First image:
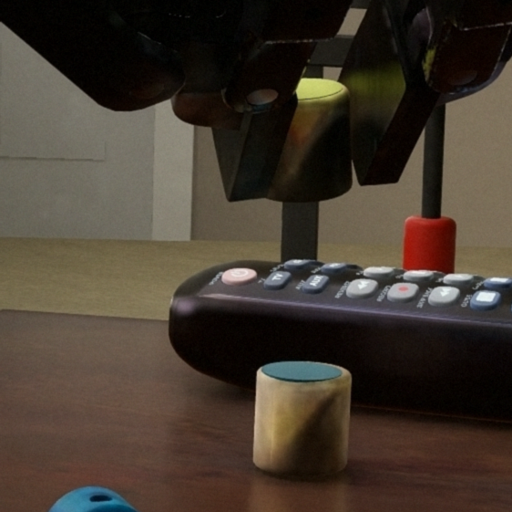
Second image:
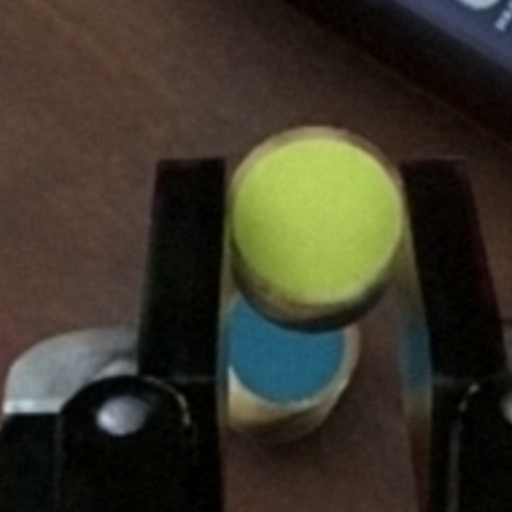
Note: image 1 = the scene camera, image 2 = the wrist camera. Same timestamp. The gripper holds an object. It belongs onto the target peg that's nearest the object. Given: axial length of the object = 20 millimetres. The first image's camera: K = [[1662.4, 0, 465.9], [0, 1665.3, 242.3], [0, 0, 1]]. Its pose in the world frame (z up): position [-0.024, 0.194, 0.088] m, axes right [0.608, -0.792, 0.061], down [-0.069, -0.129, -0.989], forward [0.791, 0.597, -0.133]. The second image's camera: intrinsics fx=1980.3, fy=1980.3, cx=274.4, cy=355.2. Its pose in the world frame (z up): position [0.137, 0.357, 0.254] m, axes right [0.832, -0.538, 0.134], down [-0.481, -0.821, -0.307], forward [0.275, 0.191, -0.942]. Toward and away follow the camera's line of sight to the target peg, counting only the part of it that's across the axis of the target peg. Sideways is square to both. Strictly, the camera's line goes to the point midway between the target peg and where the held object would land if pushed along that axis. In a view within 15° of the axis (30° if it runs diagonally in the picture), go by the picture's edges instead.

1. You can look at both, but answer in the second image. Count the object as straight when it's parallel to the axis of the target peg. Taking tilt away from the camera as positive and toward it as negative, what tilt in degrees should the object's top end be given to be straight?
+12°
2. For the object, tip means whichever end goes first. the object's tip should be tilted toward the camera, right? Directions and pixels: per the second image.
yes
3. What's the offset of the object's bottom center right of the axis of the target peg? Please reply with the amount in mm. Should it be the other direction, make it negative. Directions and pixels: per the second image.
-1.5
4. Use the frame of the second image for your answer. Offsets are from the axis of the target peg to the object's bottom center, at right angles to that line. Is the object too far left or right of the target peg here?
left
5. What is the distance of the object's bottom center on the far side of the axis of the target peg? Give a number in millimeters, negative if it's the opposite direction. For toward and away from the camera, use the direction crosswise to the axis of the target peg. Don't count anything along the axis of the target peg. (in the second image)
-3.0
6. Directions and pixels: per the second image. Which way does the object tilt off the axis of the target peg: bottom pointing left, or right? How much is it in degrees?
3 degrees right
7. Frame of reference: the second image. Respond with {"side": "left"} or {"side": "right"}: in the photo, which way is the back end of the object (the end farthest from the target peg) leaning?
{"side": "left"}
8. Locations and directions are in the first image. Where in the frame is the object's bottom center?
(303, 189)
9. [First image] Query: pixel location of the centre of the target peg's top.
(304, 369)
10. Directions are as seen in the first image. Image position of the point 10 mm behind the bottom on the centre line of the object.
(301, 137)
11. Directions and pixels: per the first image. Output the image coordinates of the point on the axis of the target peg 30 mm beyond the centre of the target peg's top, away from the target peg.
(312, 214)
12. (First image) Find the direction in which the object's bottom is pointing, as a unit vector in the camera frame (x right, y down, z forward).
[0.01, 0.94, 0.33]
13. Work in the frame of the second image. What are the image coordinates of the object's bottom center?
(312, 252)
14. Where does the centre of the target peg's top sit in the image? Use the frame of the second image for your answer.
(290, 335)
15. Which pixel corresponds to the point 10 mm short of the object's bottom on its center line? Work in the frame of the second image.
(314, 233)
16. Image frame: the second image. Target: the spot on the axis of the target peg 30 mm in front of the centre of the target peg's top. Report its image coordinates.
(328, 250)
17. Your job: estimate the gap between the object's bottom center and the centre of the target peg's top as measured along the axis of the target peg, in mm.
34.9
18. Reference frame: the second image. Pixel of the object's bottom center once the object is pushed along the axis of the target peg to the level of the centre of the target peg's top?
(270, 350)
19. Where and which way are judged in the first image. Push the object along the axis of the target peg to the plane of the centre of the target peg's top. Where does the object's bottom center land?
(294, 371)
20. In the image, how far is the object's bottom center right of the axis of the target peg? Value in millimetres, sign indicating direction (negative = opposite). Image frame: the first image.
-1.9
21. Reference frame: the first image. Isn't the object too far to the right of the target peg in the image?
No
